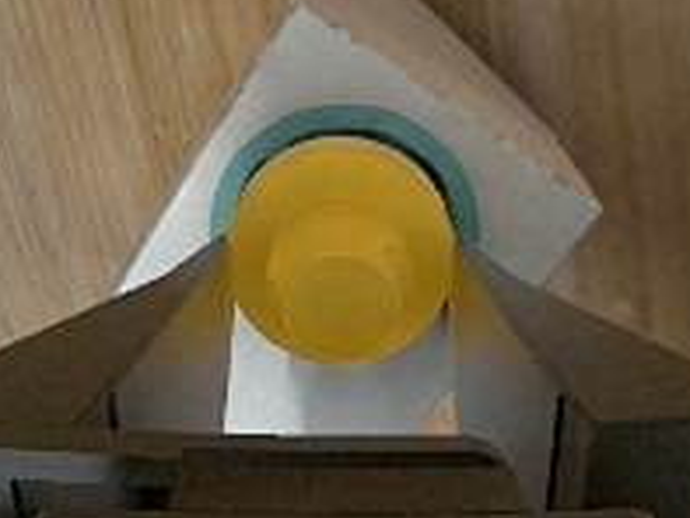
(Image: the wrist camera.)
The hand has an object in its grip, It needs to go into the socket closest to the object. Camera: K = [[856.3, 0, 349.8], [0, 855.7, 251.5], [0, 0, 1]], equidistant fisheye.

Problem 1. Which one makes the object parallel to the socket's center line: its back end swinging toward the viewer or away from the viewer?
Away

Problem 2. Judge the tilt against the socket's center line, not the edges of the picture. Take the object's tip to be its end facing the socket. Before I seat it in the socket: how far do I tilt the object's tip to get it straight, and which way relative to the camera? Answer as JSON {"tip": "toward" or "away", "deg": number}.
{"tip": "toward", "deg": 7}

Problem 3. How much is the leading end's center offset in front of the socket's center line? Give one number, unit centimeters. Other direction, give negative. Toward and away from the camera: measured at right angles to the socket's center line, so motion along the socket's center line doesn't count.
-0.04

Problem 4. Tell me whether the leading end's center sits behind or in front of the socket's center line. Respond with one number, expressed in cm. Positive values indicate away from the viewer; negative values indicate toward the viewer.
0.04

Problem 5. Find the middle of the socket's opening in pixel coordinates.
[344, 234]

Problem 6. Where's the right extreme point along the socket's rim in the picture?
[457, 234]

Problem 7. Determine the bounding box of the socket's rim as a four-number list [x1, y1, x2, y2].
[231, 127, 456, 330]

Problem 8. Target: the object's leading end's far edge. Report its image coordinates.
[340, 343]

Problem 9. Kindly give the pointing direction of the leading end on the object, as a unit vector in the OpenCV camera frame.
[0.00, -0.33, 0.94]

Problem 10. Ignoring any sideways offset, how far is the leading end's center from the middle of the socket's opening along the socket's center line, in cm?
0.32 cm

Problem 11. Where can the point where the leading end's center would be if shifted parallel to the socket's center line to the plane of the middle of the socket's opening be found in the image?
[340, 236]
